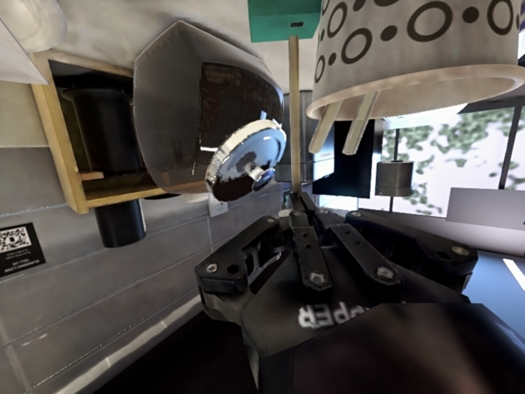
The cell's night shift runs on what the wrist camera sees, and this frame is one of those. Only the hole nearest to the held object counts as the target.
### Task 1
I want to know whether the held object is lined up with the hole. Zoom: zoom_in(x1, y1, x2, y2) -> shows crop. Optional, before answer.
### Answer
zoom_in(250, 0, 350, 100)
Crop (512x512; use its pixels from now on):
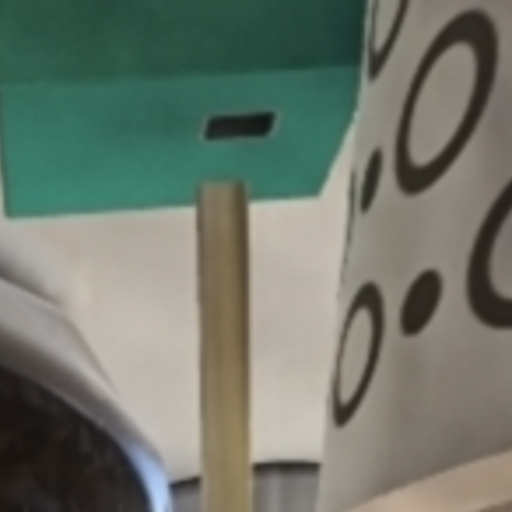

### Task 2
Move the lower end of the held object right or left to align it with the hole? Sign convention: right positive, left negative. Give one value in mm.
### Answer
2.7

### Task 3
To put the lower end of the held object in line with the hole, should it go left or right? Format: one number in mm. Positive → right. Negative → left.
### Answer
2.7

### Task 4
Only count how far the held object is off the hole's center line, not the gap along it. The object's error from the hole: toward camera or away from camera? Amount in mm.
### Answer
Toward camera, 3.2 mm.

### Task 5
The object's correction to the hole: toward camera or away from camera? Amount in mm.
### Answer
Away from camera, 3.2 mm.

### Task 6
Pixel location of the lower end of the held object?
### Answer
[222, 187]

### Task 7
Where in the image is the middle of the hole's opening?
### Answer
[239, 126]

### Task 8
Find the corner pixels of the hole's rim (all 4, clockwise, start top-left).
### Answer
[208, 116], [277, 111], [269, 135], [203, 140]

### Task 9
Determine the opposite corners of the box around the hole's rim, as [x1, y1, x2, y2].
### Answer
[203, 111, 277, 140]

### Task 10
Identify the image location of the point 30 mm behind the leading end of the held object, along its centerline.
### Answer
[226, 416]

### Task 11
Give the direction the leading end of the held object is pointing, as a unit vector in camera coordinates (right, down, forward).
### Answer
[-0.06, -0.97, -0.22]

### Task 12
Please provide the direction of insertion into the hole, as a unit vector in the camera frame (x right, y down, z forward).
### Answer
[-0.06, -0.97, -0.22]

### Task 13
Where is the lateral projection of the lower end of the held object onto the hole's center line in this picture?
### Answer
[240, 196]

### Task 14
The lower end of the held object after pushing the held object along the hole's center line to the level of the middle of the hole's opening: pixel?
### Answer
[220, 116]

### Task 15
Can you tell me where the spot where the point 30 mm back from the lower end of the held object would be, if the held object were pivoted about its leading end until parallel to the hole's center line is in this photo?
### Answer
[227, 416]

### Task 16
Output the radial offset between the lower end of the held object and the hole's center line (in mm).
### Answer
4.1 mm
